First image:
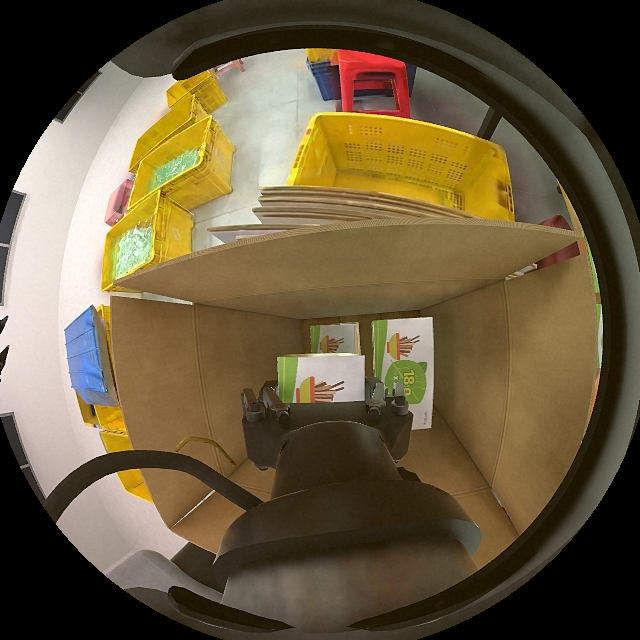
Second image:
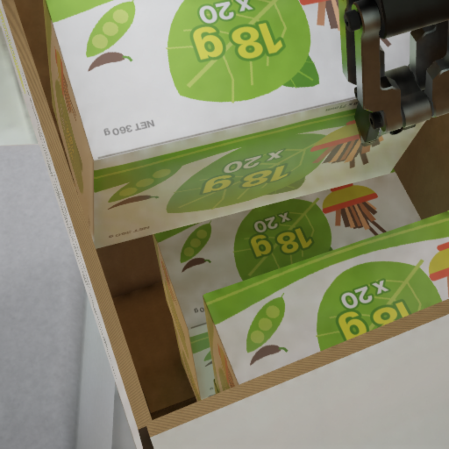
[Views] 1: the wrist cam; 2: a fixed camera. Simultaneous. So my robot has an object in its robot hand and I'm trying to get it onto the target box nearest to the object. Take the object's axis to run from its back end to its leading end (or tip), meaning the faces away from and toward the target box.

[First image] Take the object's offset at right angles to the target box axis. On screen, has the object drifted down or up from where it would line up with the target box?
Down

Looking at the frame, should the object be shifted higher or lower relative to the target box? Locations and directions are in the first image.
Higher

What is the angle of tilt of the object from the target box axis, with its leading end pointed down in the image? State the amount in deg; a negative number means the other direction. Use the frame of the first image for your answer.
5.9

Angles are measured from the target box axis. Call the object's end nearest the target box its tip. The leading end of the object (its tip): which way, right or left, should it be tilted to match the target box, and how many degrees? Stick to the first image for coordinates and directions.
Right, 14.3°

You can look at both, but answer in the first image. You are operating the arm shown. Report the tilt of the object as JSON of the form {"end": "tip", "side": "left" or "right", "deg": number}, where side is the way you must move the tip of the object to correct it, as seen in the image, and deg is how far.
{"end": "tip", "side": "right", "deg": 14.3}

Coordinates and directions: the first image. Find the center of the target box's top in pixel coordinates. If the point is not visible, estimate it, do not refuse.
x=333, y=368

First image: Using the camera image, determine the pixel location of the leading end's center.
x=319, y=409

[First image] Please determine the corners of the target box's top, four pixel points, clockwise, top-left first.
x=309, y=325, x=354, y=324, x=356, y=410, x=312, y=408

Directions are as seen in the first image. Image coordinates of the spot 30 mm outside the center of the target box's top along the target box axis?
x=329, y=372

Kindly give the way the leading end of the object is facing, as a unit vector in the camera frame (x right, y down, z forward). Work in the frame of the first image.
[-0.03, 0.12, 0.99]

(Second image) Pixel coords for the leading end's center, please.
x=222, y=140

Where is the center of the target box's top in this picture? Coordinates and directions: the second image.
x=291, y=233

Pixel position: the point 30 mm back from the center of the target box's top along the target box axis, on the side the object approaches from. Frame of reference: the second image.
x=291, y=202

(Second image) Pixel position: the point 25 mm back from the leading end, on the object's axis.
x=229, y=115

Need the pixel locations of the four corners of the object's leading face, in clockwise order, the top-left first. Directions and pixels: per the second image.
x=52, y=105, x=336, y=42, x=389, y=174, x=93, y=250

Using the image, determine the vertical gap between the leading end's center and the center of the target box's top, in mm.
94.5 mm

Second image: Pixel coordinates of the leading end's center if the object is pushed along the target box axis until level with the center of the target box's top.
x=231, y=249

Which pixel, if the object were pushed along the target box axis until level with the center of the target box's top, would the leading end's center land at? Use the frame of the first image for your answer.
x=332, y=388

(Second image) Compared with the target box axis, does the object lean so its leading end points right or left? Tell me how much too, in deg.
left, 9.7°
